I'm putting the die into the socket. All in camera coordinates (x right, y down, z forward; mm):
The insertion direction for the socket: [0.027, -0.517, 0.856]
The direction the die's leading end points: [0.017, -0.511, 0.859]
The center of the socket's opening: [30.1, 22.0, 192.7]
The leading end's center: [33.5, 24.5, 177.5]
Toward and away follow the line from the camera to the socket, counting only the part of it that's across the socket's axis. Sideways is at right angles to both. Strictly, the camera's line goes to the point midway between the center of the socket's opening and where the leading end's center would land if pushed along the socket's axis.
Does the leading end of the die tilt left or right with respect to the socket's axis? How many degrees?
left, 1°
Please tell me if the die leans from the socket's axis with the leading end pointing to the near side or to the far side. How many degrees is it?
0°
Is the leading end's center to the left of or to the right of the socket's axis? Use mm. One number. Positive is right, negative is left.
+5
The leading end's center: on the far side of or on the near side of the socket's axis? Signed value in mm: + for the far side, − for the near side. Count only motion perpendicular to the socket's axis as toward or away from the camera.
-5
